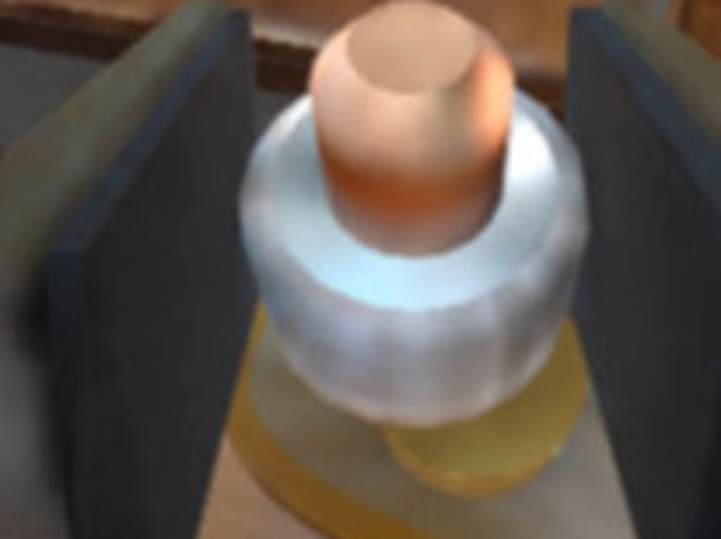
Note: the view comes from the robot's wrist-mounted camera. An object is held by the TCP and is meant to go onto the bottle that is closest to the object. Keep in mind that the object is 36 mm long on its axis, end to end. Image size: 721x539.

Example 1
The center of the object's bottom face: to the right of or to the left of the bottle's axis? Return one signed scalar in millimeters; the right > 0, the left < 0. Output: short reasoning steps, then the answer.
Lower end at [416, 285], bottle at [480, 370]
Gap along the axis ≈ 14.5 mm
Pushed straight on, it lands at [418, 330]
Its miss has a component of 65.0 px to the left
Scale that way ≈ 8.64 px/mm
Offset = 65.0 / 8.64 = 7.5 mm
Answer: -7.5
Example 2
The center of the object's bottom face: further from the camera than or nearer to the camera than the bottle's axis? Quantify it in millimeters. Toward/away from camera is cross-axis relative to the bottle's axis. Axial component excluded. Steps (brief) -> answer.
Lower end at [416, 285], bottle at [480, 370]
Gap along the axis ≈ 14.5 mm
Pushed straight on, it lands at [418, 330]
Its miss has a component of 35.4 px further from the camera
Scale that way ≈ 8.14 px/mm
Offset = 35.4 / 8.14 = 4.3 mm
Answer: 4.3 mm further
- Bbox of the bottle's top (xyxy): [371, 271, 587, 476]
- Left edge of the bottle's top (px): [371, 362]
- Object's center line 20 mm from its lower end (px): [413, 174]
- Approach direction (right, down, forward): [-0.01, 0.54, 0.84]
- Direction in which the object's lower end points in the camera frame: [-0.01, 0.63, 0.78]
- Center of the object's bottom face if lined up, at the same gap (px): [488, 330]
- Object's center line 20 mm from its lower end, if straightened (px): [414, 197]
